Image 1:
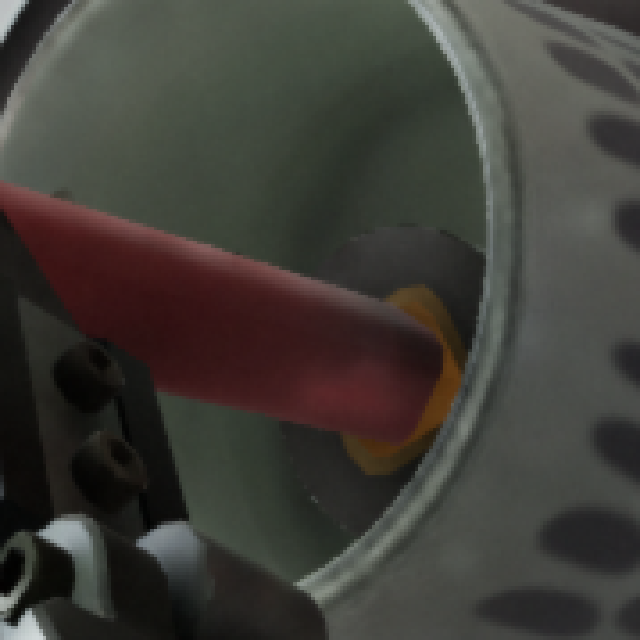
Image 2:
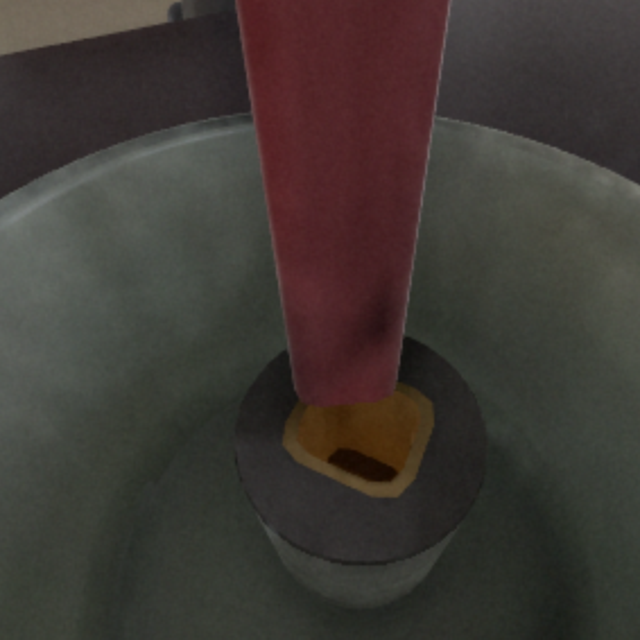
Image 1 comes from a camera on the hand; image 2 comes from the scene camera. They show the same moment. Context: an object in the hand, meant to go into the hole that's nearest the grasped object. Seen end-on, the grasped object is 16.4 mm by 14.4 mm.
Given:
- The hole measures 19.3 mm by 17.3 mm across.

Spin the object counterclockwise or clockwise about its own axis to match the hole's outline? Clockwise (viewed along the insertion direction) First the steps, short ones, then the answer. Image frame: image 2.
Across its leading end, its midline runs from [293, 370] to [392, 362]
Matched to the hole, that would run from [299, 350] to [390, 383]
So it's rolled about 31° counterclockwise
Answer: Clockwise

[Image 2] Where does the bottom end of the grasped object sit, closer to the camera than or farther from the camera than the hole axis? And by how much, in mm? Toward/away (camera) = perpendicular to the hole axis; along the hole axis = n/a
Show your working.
Image 2: leading end at [343, 366], hole at [359, 423]
Image 1: leading end at [387, 372], hole at [395, 378]
Let g be the gap along the axis, d the offset away from image 2's camera, and s the offset to the right in image 2
s ≈ -2.7 mm
In image 2 it looks 8.9 mm out along the axis: 0.44 g + 0.89 d + 0.03 s = 8.9
In image 1 it looks 1.2 mm out along the axis: 0.59 g - 0.74 d + 0.32 s = 1.2
Solving: g = 10.0 mm, d = 5.2 mm
Answer: Farther, 5.2 mm

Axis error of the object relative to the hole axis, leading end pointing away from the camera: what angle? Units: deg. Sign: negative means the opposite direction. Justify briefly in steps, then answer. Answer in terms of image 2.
Leading end at [343, 366]
30 mm back along its center line: [342, 208]
If it were straight, that would be at [339, 217]
The difference has a component of 9.4 px farther from the camera
At about 5.4 px/mm, that's 9.4 / 5.4 = 1.7 mm
Its back end leans asin(1.7 / 30) = 3° that way, so its leading end points closer to the camera
Answer: -3

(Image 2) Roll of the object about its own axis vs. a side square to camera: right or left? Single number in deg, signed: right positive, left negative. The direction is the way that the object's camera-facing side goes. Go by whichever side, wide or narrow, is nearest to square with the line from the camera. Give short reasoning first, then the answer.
Across its leading end, its midline runs from [293, 370] to [392, 362]
Square to the camera, that would run from [293, 366] to [393, 366]
So it's rolled about 6° right
Answer: 6

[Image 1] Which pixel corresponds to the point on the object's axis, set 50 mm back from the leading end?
[150, 307]

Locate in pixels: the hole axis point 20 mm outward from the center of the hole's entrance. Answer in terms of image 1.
[307, 349]

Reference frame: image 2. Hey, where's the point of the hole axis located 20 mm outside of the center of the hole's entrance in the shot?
[361, 357]

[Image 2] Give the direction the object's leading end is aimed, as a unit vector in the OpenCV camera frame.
[0.02, 0.69, 0.72]

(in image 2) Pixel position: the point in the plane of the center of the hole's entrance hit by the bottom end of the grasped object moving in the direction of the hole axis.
[344, 397]

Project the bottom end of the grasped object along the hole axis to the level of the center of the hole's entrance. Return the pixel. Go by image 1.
[430, 386]
